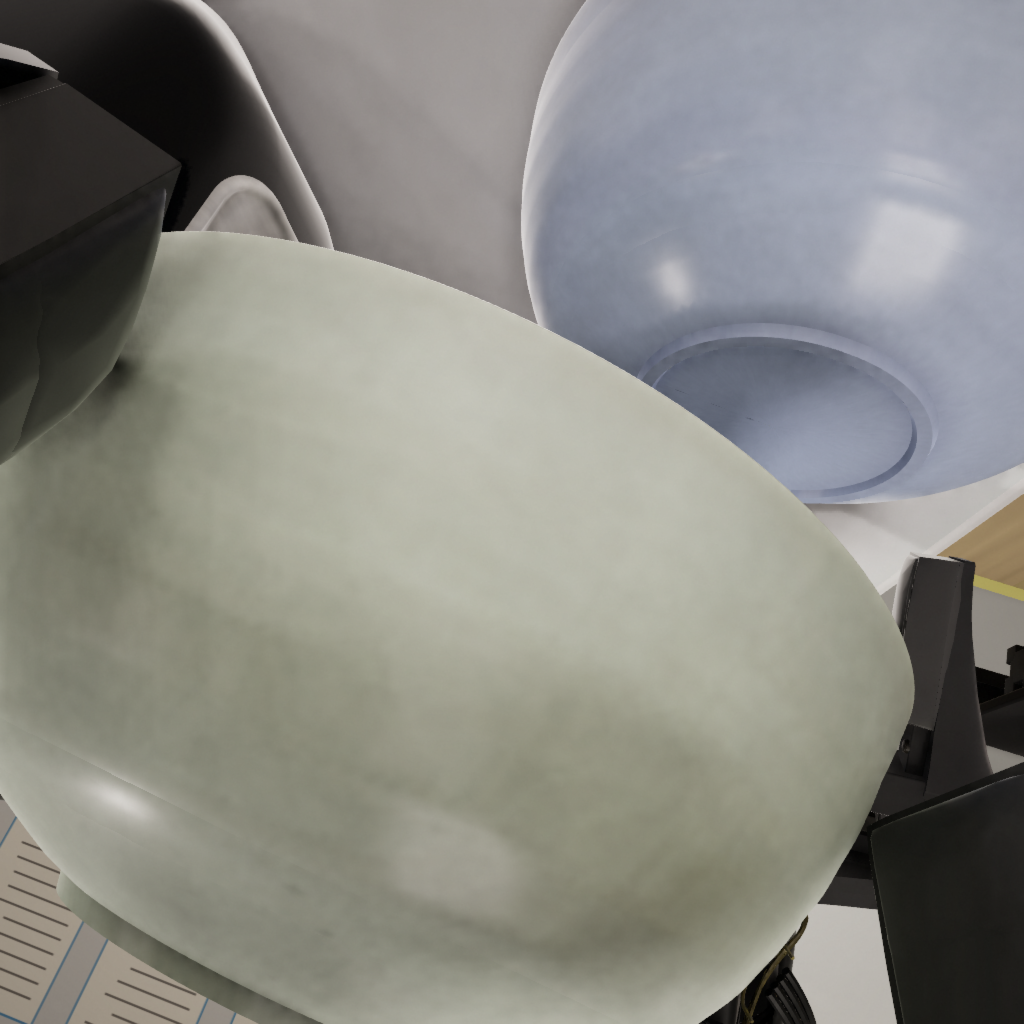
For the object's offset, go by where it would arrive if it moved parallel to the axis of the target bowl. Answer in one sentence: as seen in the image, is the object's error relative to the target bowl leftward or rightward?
Its error is leftward.
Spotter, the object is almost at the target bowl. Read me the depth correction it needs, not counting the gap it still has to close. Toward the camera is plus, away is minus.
-11 mm
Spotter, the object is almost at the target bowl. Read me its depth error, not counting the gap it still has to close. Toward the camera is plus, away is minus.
+11 mm
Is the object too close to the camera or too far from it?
Too close
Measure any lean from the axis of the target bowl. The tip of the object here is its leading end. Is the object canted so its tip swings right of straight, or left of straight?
Right
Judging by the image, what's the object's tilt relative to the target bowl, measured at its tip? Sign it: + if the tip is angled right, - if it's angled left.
5°
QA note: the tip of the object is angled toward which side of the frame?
Right
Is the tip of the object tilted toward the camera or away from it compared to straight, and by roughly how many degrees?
Away from the camera, 5°
